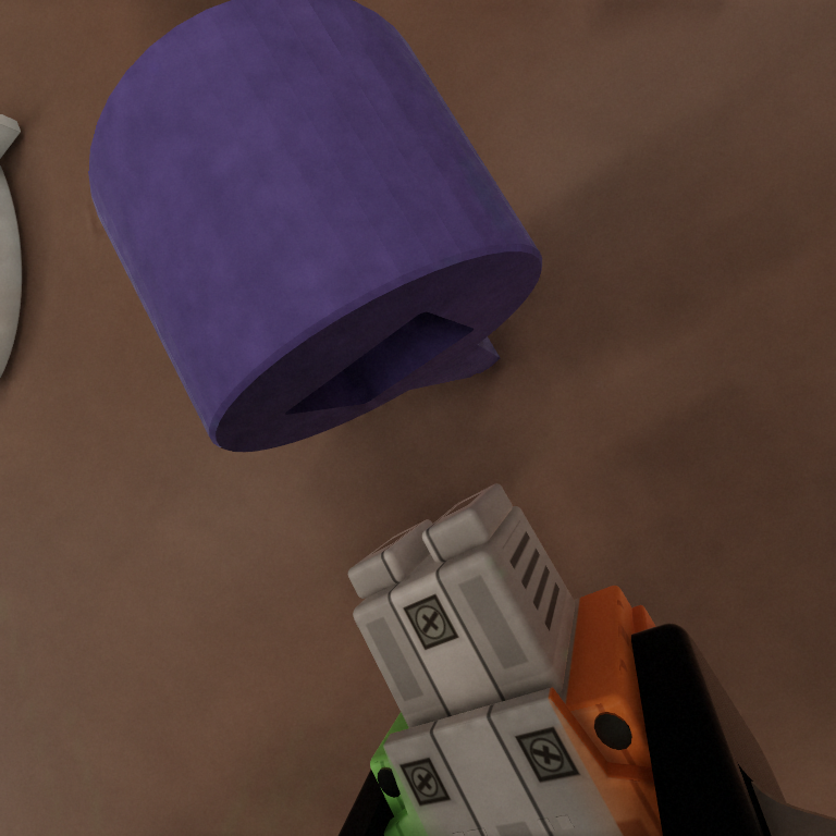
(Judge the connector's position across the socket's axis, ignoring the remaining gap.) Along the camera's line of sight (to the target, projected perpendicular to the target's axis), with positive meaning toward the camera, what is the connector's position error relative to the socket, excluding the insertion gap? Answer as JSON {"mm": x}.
{"mm": -5.8}
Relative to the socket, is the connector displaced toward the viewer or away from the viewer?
Away from the viewer
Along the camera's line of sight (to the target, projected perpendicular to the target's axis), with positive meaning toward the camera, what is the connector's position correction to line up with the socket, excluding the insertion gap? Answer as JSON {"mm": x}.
{"mm": 5.8}
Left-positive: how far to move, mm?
-6.5 mm
